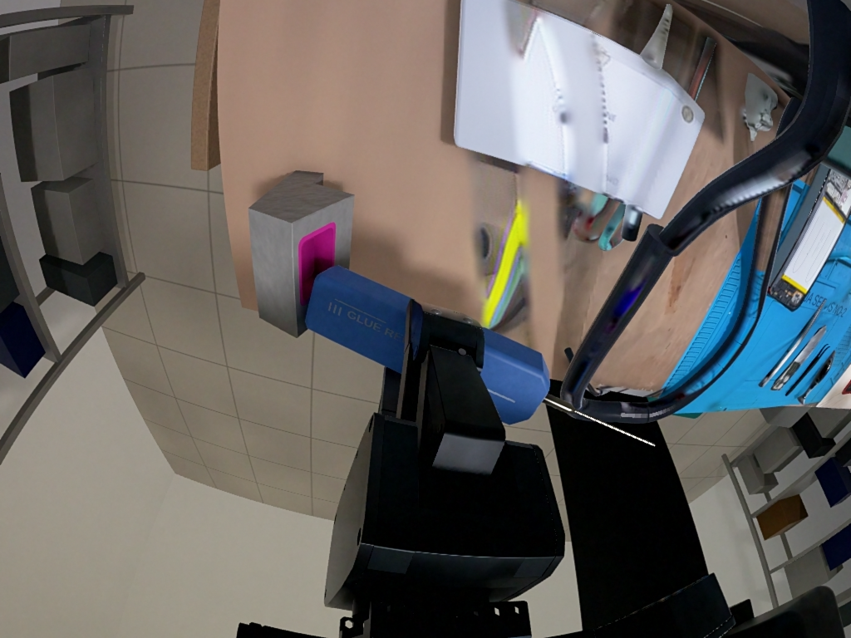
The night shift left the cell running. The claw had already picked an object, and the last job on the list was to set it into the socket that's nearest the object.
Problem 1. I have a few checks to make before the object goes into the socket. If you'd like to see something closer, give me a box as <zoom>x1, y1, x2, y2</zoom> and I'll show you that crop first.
<zoom>270, 160, 580, 470</zoom>
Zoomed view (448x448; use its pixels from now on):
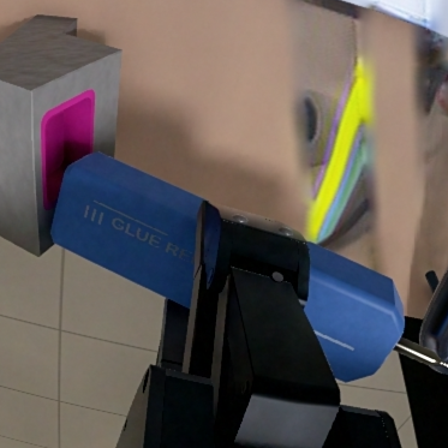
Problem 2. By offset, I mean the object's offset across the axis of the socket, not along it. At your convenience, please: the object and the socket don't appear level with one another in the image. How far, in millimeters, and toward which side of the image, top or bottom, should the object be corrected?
Toward the top, 15.5 mm
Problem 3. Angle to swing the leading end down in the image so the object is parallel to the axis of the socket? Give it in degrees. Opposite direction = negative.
1
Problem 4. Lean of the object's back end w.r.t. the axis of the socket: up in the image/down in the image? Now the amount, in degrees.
down, 1°
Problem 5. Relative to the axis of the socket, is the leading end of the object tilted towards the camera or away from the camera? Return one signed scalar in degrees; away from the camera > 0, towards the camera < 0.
-11
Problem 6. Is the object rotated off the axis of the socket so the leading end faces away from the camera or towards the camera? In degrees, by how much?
towards, 11°
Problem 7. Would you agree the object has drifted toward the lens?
No
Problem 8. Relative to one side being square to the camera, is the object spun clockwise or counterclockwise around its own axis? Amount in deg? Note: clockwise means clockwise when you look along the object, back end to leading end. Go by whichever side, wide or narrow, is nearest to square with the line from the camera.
counterclockwise, 30°
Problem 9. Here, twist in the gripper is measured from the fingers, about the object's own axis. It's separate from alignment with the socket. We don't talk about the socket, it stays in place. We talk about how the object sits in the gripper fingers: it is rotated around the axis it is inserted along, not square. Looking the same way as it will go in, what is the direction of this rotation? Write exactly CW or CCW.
CW
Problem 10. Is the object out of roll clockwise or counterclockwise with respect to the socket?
clockwise
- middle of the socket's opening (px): (68, 150)
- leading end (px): (70, 194)
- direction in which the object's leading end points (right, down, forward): [-0.91, -0.41, 0.06]
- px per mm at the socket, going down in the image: 2.6
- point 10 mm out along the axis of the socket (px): (89, 158)
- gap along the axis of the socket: 3.6 mm
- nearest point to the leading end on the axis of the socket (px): (76, 153)
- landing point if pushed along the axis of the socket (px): (63, 191)
